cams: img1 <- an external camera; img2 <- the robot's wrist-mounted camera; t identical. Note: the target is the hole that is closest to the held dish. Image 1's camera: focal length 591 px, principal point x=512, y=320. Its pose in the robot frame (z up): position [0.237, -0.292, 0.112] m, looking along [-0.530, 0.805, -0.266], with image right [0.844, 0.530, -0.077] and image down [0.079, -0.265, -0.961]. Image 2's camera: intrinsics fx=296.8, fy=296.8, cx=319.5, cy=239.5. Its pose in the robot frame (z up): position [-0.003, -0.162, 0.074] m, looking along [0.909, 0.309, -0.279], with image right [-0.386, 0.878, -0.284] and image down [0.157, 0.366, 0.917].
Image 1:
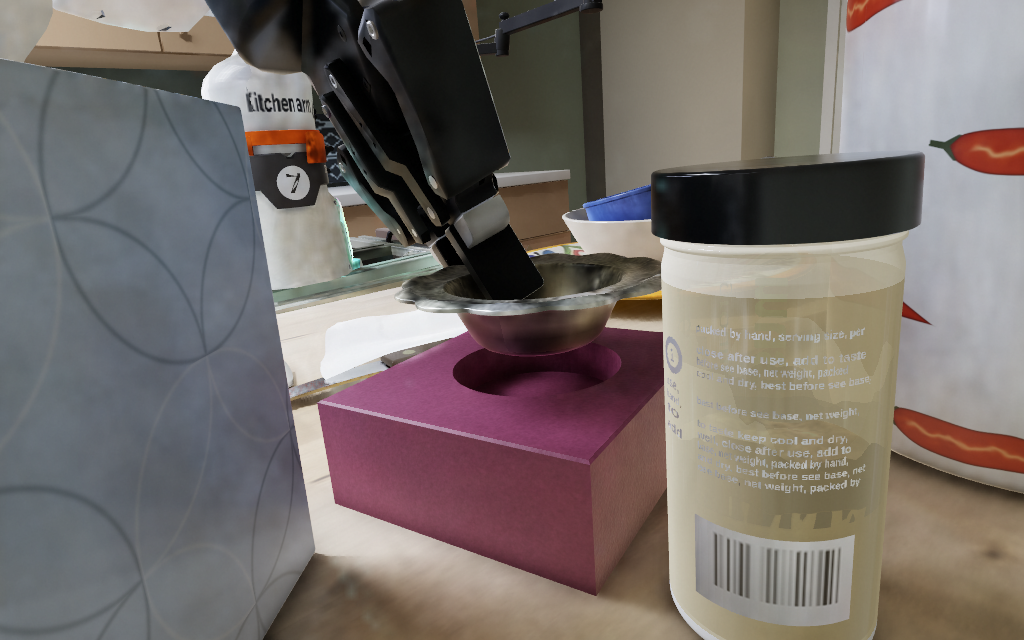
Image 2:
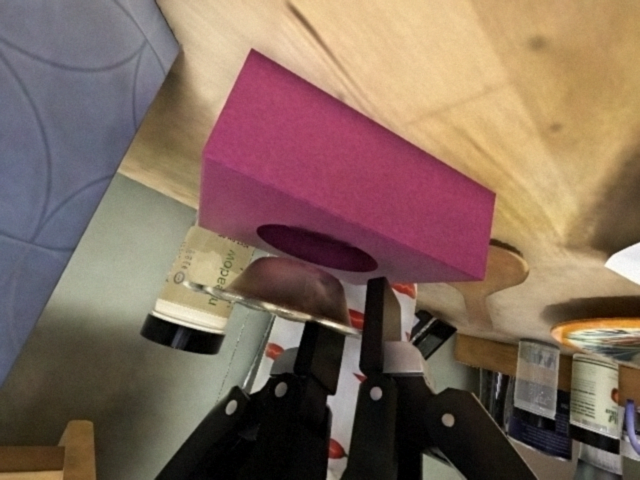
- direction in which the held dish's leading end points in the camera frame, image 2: [0.27, -0.92, 0.29]
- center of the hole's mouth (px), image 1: x=536, y=363
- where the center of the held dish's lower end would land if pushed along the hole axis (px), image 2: x=306, y=249
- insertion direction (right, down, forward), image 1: [0.08, 0.96, 0.27]
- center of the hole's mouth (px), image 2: x=316, y=251
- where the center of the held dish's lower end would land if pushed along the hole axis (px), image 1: x=540, y=368
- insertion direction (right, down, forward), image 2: [0.28, -0.92, 0.28]
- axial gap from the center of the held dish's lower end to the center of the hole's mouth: 10.2 mm

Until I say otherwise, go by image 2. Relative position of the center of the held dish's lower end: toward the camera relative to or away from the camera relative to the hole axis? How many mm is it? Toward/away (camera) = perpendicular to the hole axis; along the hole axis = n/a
2.6 mm away

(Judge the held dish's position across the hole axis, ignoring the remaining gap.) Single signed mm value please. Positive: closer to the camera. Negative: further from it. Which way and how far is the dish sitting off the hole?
-2.6
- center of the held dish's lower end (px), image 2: x=300, y=268
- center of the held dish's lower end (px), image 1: x=538, y=341
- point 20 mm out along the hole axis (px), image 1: x=532, y=310
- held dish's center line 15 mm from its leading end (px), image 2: x=291, y=298
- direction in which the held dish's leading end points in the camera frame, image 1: [0.08, 0.96, 0.25]
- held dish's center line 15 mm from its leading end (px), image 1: x=535, y=299
